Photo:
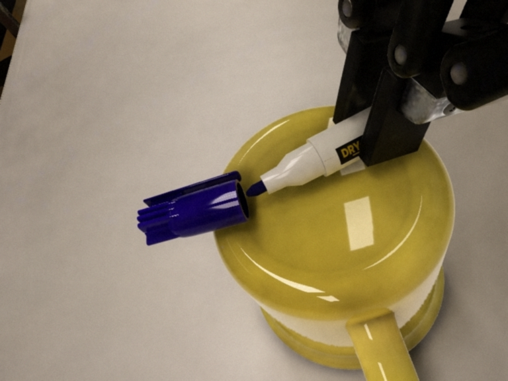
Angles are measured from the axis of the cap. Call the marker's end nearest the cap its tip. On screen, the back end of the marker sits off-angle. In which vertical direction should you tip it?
Down
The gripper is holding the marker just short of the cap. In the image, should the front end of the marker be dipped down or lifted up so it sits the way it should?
up
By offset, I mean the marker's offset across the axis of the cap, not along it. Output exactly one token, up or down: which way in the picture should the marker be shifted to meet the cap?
down
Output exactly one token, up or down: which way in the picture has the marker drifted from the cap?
up
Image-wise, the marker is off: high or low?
High
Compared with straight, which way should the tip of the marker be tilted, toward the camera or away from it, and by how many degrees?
Away from the camera, 8.6°
